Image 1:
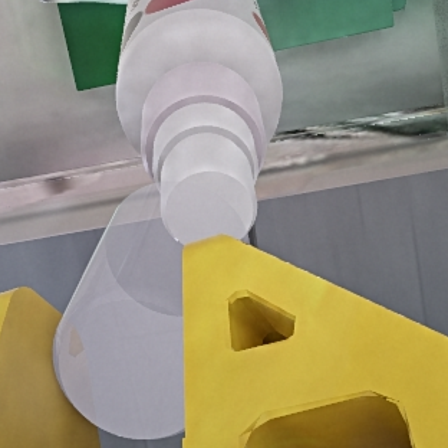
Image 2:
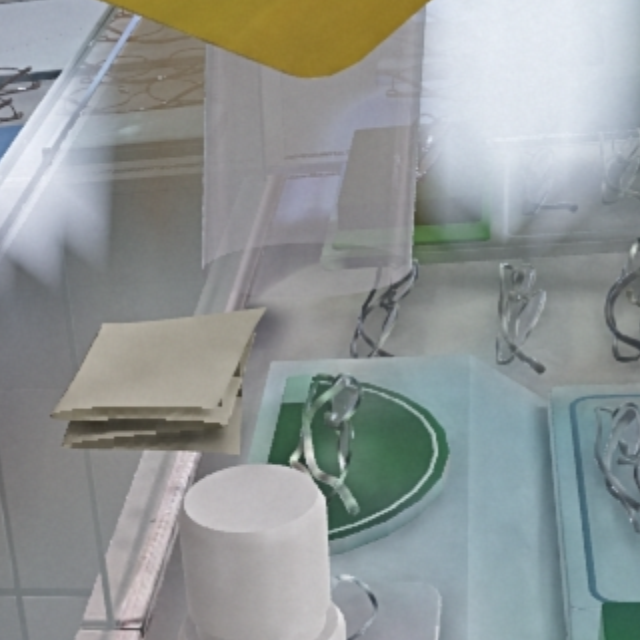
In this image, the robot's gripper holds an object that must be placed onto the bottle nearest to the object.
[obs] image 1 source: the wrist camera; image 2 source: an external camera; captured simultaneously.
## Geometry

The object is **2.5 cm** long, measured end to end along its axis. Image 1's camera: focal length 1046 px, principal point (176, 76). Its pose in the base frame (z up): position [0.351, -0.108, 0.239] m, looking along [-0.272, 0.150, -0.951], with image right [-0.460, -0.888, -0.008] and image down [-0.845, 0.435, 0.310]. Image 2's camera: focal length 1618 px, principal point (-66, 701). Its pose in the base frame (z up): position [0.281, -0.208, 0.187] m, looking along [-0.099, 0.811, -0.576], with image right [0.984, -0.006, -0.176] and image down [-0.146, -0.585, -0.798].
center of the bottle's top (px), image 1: (208, 212)
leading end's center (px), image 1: (177, 249)
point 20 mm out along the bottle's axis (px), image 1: (212, 289)
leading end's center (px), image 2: (305, 268)
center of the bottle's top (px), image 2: (250, 496)
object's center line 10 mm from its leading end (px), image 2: (309, 139)
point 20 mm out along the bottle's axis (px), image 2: (234, 278)
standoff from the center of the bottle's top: 19.2 mm
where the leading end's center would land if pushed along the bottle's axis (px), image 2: (314, 477)
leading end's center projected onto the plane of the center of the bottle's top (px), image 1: (178, 180)

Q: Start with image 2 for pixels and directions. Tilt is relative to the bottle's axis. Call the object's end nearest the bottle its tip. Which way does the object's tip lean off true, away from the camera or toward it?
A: Toward

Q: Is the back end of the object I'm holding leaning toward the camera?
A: No.

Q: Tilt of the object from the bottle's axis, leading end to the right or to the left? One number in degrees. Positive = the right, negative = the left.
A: -4.8

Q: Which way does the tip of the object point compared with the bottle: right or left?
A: Left

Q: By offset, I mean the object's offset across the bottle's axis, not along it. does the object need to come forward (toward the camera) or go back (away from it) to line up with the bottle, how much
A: forward, 2.3 mm

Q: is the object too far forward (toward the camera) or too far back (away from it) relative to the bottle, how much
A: too far back, 2.3 mm

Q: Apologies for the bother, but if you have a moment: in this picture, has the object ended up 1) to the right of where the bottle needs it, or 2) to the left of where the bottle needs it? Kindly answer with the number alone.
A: 1

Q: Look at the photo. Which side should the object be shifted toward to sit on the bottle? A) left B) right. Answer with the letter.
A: A

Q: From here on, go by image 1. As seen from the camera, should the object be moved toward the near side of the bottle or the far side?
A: far

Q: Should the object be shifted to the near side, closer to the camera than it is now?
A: No
